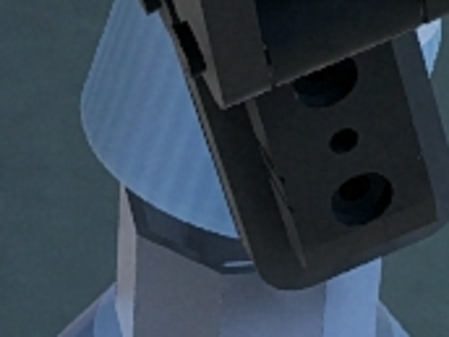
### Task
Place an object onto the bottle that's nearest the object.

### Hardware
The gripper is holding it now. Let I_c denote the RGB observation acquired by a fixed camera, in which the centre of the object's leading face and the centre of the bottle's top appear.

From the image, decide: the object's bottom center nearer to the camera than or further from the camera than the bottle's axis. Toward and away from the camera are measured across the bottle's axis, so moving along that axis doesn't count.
Nearer
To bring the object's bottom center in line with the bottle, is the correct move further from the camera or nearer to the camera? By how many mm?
1.3 mm further
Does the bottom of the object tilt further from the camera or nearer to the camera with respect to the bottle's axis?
Nearer
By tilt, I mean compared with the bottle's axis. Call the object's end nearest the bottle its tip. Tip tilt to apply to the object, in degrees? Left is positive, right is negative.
-13°
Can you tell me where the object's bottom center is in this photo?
x=235, y=150
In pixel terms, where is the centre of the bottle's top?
x=253, y=194
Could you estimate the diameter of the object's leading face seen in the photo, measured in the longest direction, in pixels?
324
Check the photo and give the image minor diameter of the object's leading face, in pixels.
167
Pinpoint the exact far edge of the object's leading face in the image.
x=238, y=67
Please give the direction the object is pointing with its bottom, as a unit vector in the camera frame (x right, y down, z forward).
[-0.31, 0.80, 0.52]
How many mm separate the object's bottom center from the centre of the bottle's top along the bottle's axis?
6.5 mm
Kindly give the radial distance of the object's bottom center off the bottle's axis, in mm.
2.5
